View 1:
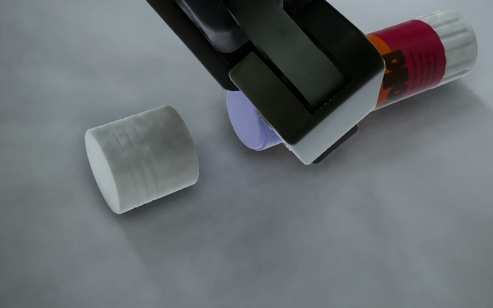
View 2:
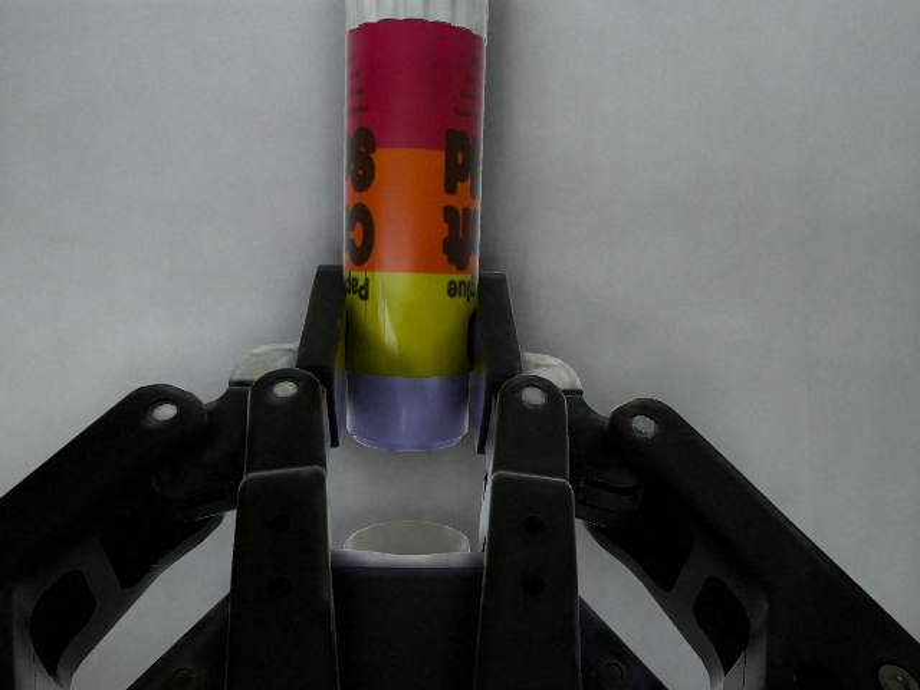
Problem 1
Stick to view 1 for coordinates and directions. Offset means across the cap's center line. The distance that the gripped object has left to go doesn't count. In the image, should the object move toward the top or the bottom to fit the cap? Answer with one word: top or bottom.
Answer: bottom
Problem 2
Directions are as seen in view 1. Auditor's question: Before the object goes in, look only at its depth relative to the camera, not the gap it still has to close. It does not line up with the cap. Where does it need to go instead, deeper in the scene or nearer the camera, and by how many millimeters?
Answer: Deeper in the scene, 1 mm
